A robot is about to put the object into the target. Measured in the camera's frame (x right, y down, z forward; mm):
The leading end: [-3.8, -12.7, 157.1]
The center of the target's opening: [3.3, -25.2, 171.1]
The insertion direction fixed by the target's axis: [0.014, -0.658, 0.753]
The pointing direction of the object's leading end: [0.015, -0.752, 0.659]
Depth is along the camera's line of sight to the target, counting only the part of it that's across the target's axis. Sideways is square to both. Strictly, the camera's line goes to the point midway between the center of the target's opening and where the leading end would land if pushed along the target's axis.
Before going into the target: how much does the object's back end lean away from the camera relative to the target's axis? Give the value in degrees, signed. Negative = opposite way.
8

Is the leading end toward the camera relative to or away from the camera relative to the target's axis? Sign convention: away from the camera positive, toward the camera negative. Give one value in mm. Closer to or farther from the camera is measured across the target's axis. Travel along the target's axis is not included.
0.4

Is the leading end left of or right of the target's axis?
left
